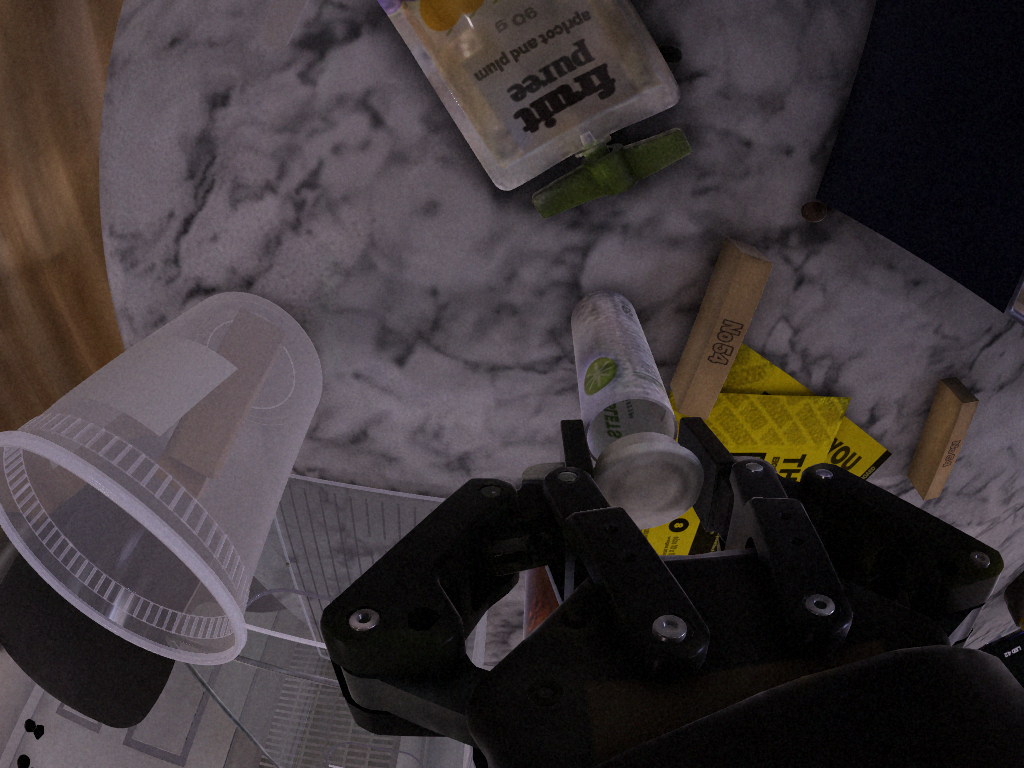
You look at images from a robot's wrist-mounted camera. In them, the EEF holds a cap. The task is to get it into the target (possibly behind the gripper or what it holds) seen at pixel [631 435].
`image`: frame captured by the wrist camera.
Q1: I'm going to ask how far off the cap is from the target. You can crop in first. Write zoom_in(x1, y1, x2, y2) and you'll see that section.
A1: zoom_in(550, 360, 740, 550)
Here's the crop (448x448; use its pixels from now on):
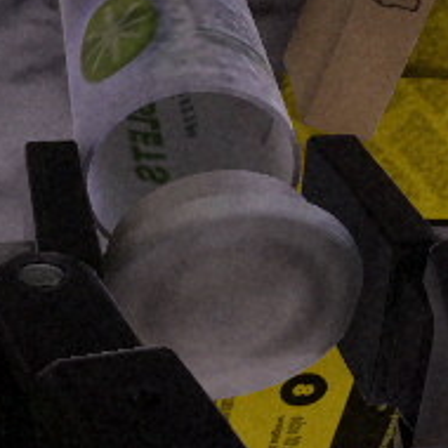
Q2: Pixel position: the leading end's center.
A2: [212, 250]
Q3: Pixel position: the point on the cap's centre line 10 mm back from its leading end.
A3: [225, 309]
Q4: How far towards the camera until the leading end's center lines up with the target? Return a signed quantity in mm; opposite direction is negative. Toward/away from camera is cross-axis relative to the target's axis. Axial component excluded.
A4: 3.3
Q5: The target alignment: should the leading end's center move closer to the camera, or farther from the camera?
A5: closer
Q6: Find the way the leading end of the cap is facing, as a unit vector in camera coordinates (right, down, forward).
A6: [0.01, -0.59, 0.81]
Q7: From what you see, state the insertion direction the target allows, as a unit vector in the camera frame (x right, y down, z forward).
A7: [0.05, -0.54, 0.84]
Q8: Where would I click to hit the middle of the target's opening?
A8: [191, 178]
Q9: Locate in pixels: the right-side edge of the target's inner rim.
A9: [293, 154]
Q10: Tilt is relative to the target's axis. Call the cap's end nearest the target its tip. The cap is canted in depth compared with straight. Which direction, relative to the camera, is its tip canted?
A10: Toward the camera
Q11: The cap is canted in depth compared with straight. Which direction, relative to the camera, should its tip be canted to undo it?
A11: Away from the camera
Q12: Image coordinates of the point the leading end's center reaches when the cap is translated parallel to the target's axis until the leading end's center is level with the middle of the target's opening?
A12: [200, 196]
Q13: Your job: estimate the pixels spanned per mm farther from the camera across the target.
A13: 5.8
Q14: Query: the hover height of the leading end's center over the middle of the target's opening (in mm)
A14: 11.0
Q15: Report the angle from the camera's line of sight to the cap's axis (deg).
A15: 47
